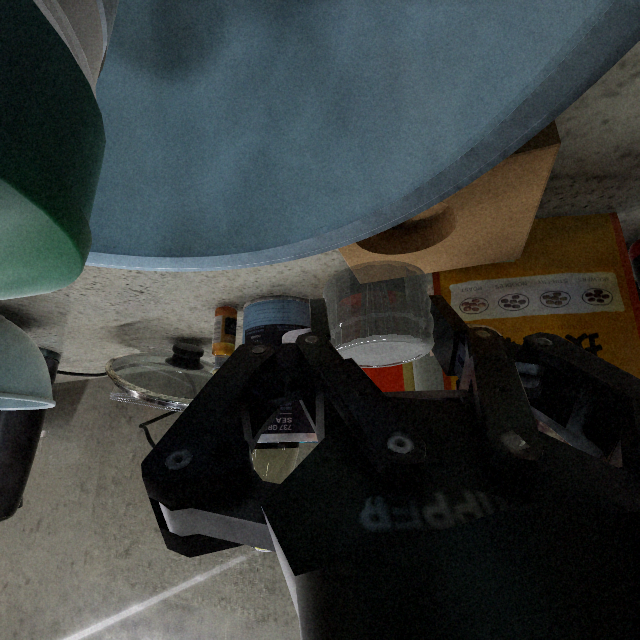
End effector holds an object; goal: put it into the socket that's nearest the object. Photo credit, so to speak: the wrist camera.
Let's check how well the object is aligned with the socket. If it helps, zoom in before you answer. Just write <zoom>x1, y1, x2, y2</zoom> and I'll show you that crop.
<zoom>200, 40, 530, 370</zoom>
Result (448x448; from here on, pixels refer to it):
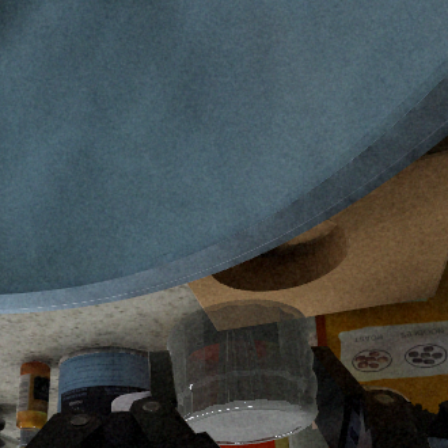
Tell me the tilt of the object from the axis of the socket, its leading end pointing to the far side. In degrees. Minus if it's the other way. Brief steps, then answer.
If it were straight, the object would be seen about 67° from end-on
It's seen about 63° from end-on
Its tail end leans 67 - 63 = 4° to the near side, so its leading end points to the far side
So: 4
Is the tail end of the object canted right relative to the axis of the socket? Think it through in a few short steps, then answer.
Leading end at (236, 335)
30 mm back along its center line: (244, 414)
If it were straight, that would be at (241, 416)
The difference has a component of 3.0 px right
At about 2.99 px/mm, that's 3.0 / 2.99 = 1.0 mm
Its tail end leans asin(1.0 / 30) = 2° that way, so its leading end points left
So: Yes
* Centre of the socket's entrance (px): (276, 258)
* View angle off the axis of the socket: 59 deg
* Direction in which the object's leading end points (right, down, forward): [-0.03, -0.92, 0.39]
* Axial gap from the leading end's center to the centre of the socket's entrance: 29.4 mm
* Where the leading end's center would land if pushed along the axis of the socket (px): (231, 264)
